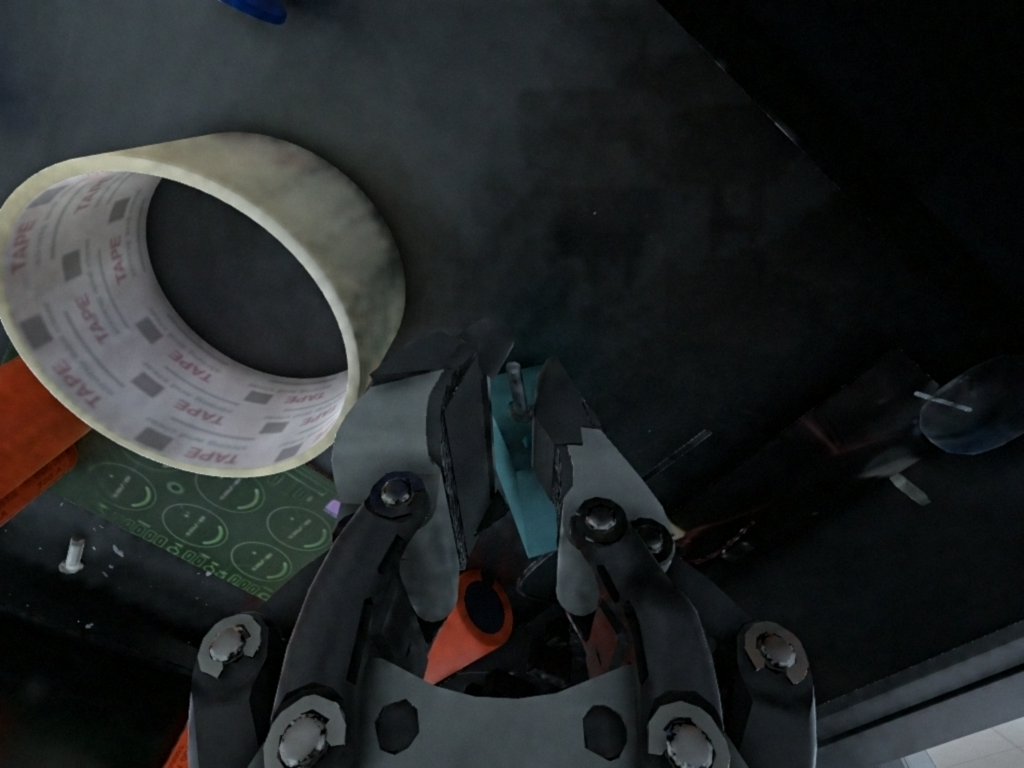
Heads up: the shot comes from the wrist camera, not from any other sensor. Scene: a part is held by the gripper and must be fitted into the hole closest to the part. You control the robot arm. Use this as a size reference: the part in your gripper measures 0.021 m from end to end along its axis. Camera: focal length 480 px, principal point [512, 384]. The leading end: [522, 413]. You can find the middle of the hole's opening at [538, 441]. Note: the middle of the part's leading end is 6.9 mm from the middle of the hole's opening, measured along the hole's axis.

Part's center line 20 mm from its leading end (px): [513, 369]
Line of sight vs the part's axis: 35 deg
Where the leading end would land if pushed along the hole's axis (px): [525, 433]
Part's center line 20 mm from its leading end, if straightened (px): [515, 352]
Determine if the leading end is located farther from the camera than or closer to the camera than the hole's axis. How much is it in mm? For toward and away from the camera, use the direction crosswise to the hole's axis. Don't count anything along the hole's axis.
Farther, 4.7 mm
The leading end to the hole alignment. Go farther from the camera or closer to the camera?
Closer
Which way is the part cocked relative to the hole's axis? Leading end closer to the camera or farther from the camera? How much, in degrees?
Farther, 20 deg
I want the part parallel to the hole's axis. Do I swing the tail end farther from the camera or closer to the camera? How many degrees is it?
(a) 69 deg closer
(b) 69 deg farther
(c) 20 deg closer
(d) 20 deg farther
d
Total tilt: 20 deg
